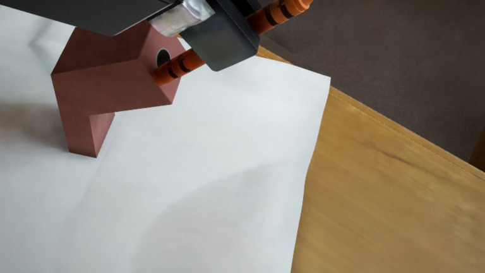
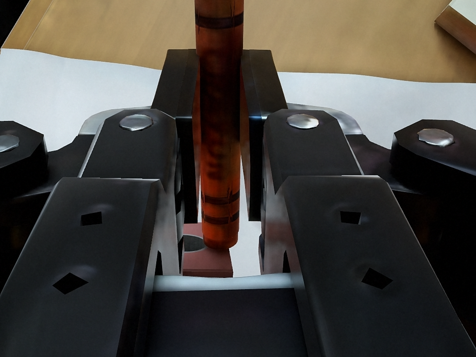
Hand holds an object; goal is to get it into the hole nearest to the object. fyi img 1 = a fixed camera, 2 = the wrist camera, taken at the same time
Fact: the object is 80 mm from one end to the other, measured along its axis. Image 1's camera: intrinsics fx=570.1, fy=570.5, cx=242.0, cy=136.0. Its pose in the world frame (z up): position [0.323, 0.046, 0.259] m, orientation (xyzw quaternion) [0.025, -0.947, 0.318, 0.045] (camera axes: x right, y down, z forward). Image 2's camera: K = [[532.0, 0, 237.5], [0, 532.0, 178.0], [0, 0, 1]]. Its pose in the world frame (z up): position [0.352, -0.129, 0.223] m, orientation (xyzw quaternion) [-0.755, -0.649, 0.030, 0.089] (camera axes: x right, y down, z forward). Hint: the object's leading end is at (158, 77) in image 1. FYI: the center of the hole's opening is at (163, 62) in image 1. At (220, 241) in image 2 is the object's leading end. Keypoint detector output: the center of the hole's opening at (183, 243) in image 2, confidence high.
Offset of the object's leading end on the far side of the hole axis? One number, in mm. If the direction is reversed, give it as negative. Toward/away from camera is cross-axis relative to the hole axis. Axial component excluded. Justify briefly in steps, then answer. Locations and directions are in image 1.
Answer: Image 1: leading end at (158, 77), hole at (163, 62)
Image 2: leading end at (220, 241), hole at (183, 243)
Let g be the gap along the axis, d the offset away from image 1's camera, and s the offset downward in image 1
s ≈ 6.2 mm
In image 1 it looks -3.3 mm out along the axis: 0.85 g + 0.53 d - 0.01 s = -3.3
In image 2 it looks 10.0 mm across the axis (right is positive): -0.75 d + 0.66 s = 10.0
Solving: g = 1.1 mm, d = -7.9 mm
Answer: -7.9

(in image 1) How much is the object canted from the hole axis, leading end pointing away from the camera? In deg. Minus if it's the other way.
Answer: 8

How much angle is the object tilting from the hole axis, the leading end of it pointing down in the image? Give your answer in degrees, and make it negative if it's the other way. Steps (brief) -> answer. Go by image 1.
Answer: Leading end at (158, 77)
50 mm back along its center line: (248, 28)
If it were straight, that would be at (265, 60)
The difference has a component of 34.6 px up in the image
At about 2.61 px/mm, that's 34.6 / 2.61 = 13.3 mm
Its rear end leans asin(13.3 / 50) = 15° that way, so its leading end points down in the image
Answer: 15
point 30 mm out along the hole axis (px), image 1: (224, 51)
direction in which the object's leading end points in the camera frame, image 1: [-0.76, 0.32, 0.56]
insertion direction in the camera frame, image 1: [-0.90, 0.09, 0.43]
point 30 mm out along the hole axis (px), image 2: (188, 136)
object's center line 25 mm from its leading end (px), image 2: (219, 166)
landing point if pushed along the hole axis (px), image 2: (220, 244)
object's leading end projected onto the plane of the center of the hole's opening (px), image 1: (156, 77)
